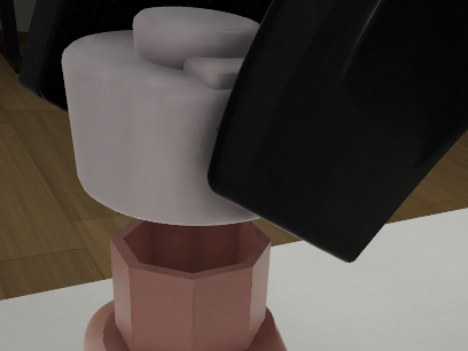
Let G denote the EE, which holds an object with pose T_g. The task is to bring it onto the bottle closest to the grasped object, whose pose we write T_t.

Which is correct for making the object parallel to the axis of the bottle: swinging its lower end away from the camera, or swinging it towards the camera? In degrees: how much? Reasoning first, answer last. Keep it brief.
Lower end at (201, 177)
10 mm back along its center line: (199, 95)
If it were straight, that would be at (203, 95)
The difference has a component of 0.9 px towards the camera
At about 2.38 px/mm, that's 0.9 / 2.38 = 0.4 mm
Its top leans asin(0.4 / 10) = 2° that way, so its lower end points away from the camera
Final answer: Towards, 2°
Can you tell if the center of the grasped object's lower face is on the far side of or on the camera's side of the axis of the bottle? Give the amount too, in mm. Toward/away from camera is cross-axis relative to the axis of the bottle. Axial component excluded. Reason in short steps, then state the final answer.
Lower end at (201, 177), bottle at (193, 238)
Gap along the axis ≈ 11.1 mm
Pushed straight on, it lands at (200, 257)
Its miss has a component of 18.4 px towards the camera
Scale that way ≈ 3.74 px/mm
Offset = 18.4 / 3.74 = 4.9 mm
Final answer: Camera's side, 4.9 mm
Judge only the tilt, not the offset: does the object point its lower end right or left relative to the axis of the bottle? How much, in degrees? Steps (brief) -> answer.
Lower end at (201, 177)
10 mm back along its center line: (199, 95)
If it were straight, that would be at (203, 95)
The difference has a component of 3.7 px left
At about 9.63 px/mm, that's 3.7 / 9.63 = 0.4 mm
Its top leans asin(0.4 / 10) = 2° that way, so its lower end points right
Final answer: Right, 2°
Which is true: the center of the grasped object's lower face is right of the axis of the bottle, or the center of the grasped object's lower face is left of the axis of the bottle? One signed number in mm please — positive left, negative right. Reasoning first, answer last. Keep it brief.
Lower end at (201, 177), bottle at (193, 238)
Gap along the axis ≈ 11.1 mm
Pushed straight on, it lands at (200, 257)
Its miss has a component of 7.1 px right
Scale that way ≈ 8.12 px/mm
Offset = 7.1 / 8.12 = 0.9 mm
Final answer: -0.9
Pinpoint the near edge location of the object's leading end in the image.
(201, 230)
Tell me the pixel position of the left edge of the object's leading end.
(80, 175)
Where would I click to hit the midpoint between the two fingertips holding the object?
(180, 170)
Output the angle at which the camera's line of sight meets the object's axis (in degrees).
65°
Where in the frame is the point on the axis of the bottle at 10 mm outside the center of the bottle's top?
(194, 170)
